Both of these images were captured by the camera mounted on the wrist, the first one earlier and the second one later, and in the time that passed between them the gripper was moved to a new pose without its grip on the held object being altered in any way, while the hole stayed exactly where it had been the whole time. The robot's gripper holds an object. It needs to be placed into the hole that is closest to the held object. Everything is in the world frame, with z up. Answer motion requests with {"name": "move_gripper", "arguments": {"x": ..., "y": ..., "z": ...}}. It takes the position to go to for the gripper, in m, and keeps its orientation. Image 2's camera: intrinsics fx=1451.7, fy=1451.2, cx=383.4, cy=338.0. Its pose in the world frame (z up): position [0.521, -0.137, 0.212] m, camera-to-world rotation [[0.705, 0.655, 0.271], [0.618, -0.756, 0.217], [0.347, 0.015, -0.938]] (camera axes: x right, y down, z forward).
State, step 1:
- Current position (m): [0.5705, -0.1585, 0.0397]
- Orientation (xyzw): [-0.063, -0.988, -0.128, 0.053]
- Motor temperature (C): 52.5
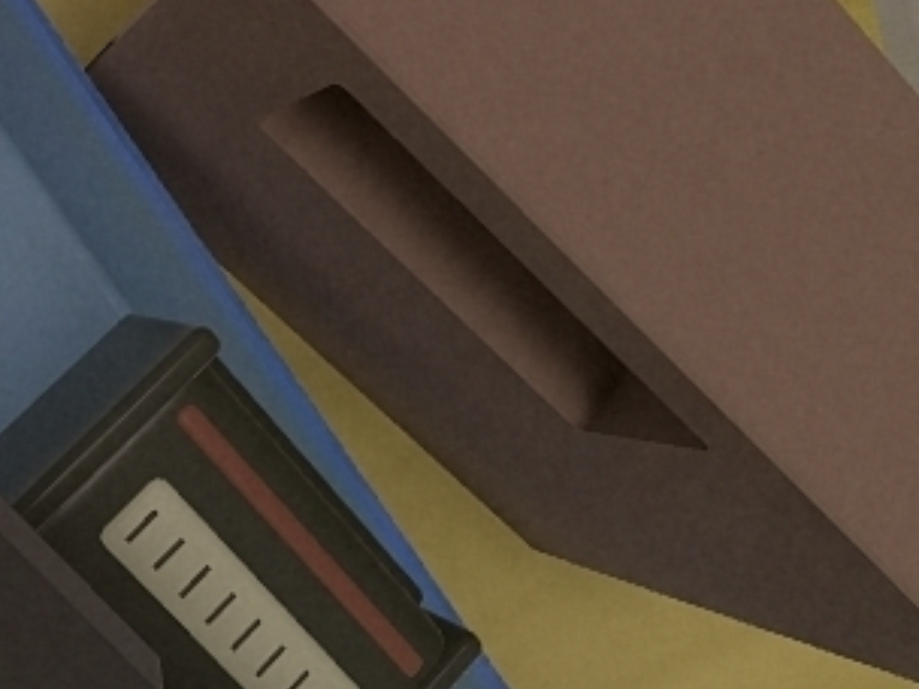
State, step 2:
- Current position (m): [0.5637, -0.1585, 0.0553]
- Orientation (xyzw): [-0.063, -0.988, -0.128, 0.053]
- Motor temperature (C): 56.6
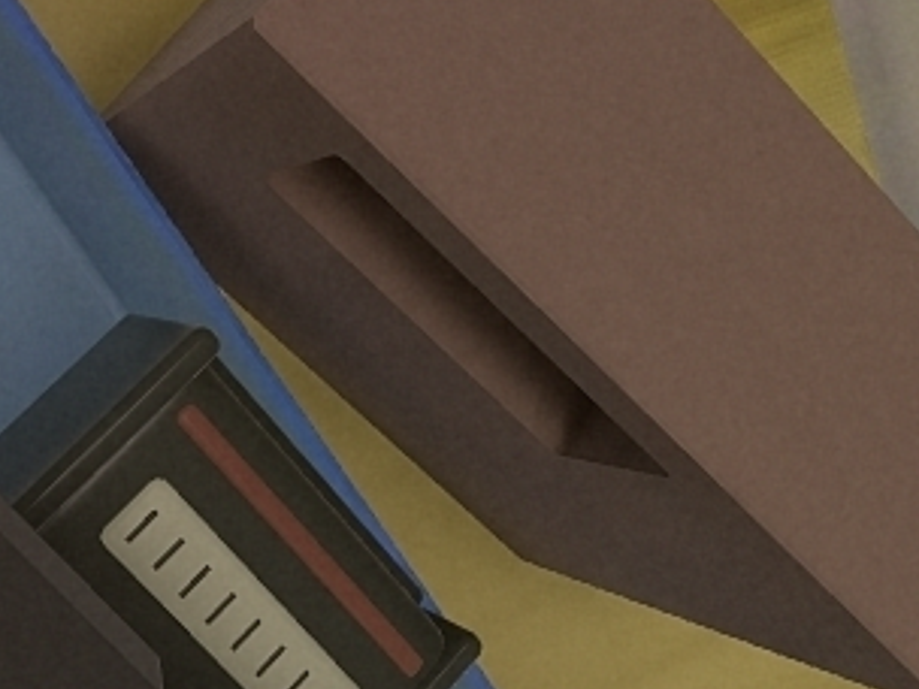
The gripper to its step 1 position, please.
{"name": "move_gripper", "arguments": {"x": 0.5705, "y": -0.1585, "z": 0.0397}}
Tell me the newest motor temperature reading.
56.6 C
